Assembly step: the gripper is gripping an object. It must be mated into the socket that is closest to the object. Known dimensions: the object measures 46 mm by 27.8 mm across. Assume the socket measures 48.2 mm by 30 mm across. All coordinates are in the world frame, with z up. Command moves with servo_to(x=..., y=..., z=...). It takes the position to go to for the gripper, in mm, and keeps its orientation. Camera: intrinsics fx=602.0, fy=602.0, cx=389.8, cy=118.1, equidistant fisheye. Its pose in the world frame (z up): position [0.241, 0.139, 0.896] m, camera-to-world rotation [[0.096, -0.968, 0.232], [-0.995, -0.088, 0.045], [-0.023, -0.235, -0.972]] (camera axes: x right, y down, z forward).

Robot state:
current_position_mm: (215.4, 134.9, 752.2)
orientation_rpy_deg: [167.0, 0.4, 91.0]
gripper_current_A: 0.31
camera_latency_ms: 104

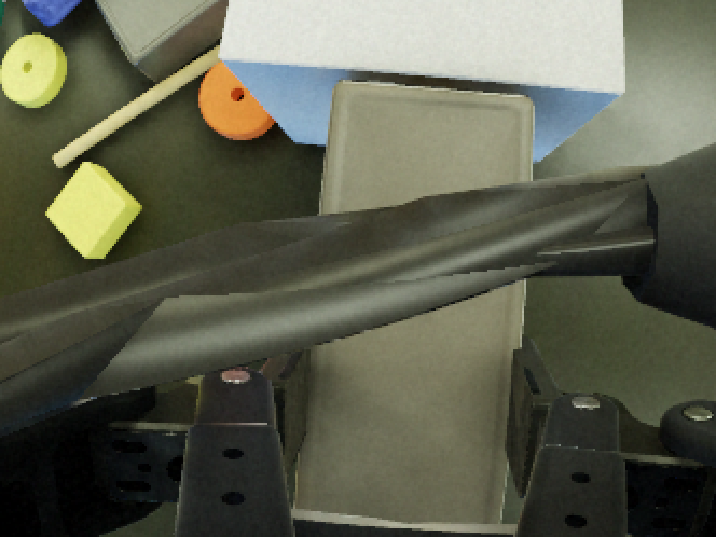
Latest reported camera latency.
104 ms

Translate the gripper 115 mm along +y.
servo_to(x=215.4, y=249.9, z=752.2)
